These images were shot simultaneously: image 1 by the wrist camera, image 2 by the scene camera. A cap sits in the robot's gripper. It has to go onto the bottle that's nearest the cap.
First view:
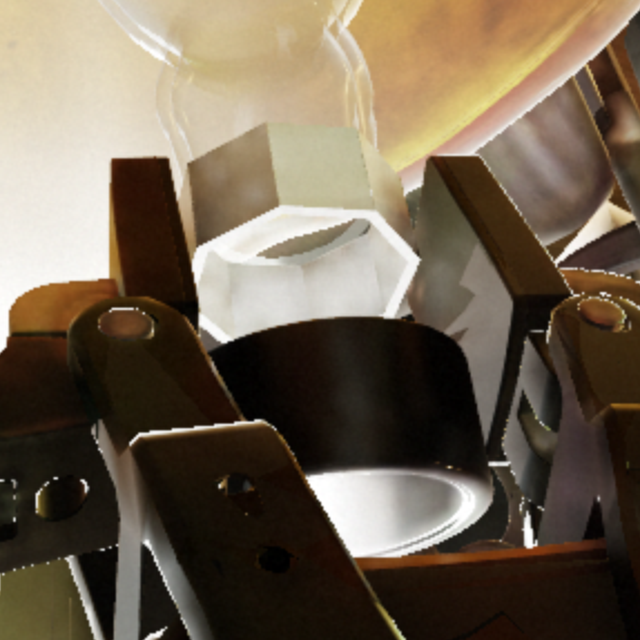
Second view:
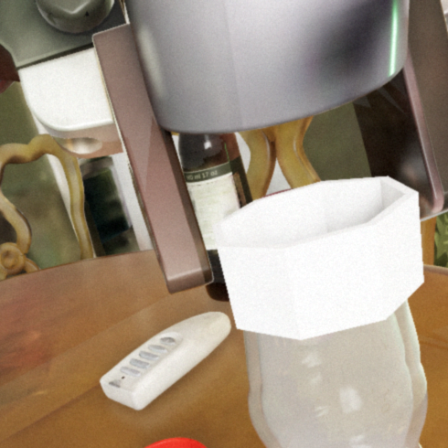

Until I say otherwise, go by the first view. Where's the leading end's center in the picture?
[315, 384]

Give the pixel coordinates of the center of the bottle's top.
[300, 283]

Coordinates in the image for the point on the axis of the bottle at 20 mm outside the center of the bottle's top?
[321, 420]

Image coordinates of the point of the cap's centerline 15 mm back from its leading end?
[331, 508]

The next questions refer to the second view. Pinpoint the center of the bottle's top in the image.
[305, 209]

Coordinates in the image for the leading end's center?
[272, 89]

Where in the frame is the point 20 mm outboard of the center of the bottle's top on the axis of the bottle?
[282, 67]

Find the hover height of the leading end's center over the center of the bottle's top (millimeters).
17 mm

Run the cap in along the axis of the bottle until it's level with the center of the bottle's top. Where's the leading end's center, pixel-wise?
[292, 207]

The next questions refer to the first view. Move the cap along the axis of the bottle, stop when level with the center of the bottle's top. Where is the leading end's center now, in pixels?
[296, 266]

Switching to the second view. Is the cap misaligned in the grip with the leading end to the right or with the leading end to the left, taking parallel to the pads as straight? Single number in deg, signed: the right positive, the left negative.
-1

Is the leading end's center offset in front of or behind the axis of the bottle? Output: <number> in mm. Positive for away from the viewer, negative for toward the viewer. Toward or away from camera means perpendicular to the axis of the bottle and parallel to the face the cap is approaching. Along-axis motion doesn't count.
3

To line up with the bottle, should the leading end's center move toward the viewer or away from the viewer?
Toward

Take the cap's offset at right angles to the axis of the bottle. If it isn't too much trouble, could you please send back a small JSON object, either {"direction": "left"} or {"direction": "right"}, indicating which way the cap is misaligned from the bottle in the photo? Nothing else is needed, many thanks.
{"direction": "left"}

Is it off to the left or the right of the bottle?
left

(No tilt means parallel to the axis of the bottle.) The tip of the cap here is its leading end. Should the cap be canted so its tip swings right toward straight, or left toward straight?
Right

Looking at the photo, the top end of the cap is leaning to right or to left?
right

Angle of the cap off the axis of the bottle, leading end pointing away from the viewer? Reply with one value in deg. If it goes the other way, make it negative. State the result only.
9

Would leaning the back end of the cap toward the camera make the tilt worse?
Yes
